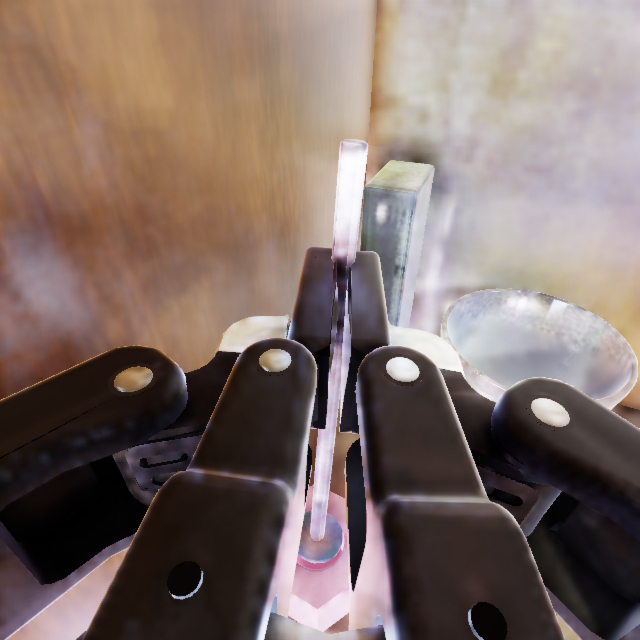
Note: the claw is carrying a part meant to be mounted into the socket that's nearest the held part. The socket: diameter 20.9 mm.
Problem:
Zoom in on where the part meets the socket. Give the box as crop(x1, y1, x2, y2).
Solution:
crop(230, 440, 430, 640)
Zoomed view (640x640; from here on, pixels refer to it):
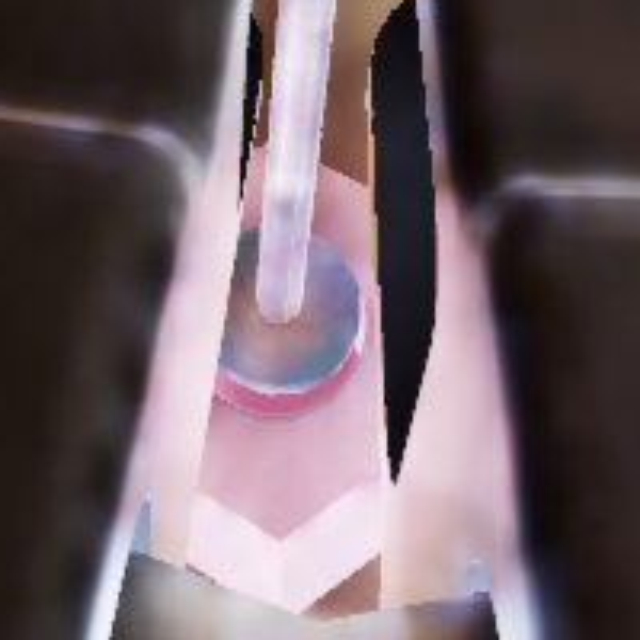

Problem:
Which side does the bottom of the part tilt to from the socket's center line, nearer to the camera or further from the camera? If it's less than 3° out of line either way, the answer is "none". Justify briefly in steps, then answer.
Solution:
Bottom at (278, 310)
50 mm back along its center line: (304, 24)
If it were straight, that would be at (271, 58)
The difference has a component of 35.1 px further from the camera
At about 9.38 px/mm, that's 35.1 / 9.38 = 3.7 mm
Its rear end leans asin(3.7 / 50) = 4° that way, so its bottom points nearer to the camera
Answer: nearer

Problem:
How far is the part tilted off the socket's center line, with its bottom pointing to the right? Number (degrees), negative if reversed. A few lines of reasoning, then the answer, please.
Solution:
Bottom at (278, 310)
50 mm back along its center line: (304, 24)
If it were straight, that would be at (271, 58)
The difference has a component of 34.4 px to the right
At about 10.75 px/mm, that's 34.4 / 10.75 = 3.2 mm
Its rear end leans asin(3.2 / 50) = 4° that way, so its bottom points to the left
Answer: -4

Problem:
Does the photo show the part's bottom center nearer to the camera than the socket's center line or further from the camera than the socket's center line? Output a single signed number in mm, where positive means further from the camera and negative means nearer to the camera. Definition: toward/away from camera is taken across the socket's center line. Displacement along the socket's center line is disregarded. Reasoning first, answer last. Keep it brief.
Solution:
Bottom at (278, 310), socket at (276, 317)
Gap along the axis ≈ 2.1 mm
Pushed straight in, it lands at (278, 318)
Its miss has a component of 1.2 px nearer to the camera
Scale that way ≈ 8.94 px/mm
Offset = 1.2 / 8.94 = 0.1 mm
Answer: -0.1
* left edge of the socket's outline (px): (185, 320)
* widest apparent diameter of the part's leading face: 166 px
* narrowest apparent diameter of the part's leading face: 162 px
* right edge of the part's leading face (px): (359, 309)
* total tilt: 6°
